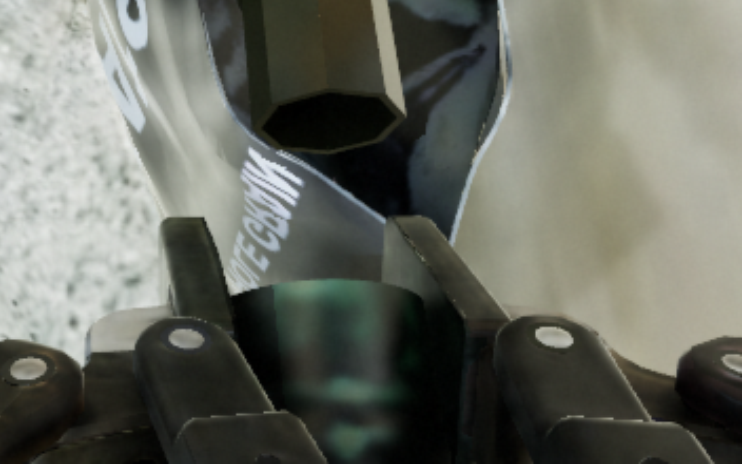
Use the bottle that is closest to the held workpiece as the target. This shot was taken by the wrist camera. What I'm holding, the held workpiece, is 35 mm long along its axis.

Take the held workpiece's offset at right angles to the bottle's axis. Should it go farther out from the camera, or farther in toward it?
Farther out from the camera, 9 mm.
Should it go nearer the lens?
No
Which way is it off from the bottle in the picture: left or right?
Left
